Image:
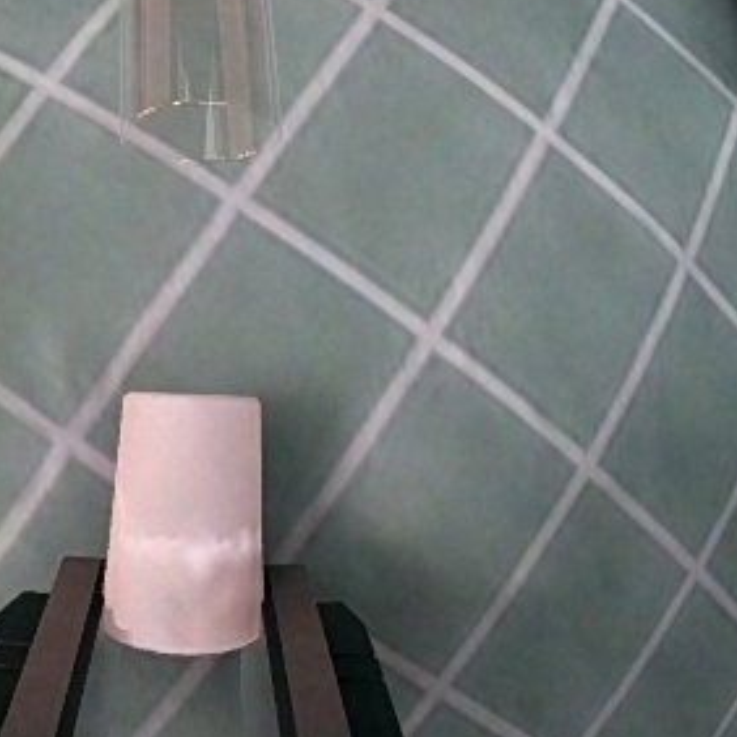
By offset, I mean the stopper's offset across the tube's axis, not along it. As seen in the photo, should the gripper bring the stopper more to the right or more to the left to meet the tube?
It should bring it more to the right.
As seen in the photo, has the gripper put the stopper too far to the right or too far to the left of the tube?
It has put it too far to the left.
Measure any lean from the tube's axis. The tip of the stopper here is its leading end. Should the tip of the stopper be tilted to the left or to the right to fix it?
The tip should be tilted to the left.
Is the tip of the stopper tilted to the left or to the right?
The tip is tilted to the right.
